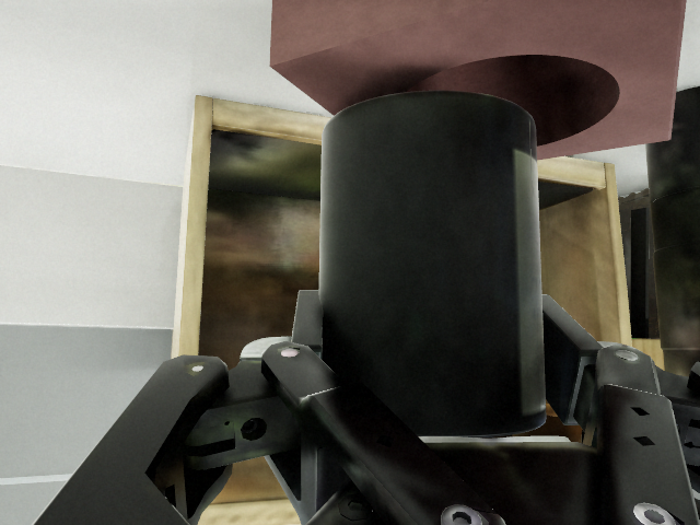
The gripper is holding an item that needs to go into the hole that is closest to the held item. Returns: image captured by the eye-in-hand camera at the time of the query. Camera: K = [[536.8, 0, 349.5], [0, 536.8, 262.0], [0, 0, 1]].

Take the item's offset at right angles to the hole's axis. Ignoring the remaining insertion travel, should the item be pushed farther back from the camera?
Yes.
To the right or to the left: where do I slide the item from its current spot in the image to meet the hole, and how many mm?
To the right, 22 mm
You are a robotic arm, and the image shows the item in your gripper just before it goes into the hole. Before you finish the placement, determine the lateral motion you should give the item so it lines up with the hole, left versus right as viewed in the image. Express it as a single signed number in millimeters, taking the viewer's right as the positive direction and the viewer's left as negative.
+22 mm
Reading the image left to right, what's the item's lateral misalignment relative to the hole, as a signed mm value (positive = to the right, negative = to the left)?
-22 mm
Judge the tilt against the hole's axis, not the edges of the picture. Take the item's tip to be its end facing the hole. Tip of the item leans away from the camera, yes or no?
No
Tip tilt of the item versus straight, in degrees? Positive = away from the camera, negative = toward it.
-4.1°
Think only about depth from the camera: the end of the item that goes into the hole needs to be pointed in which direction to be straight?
Away from the camera
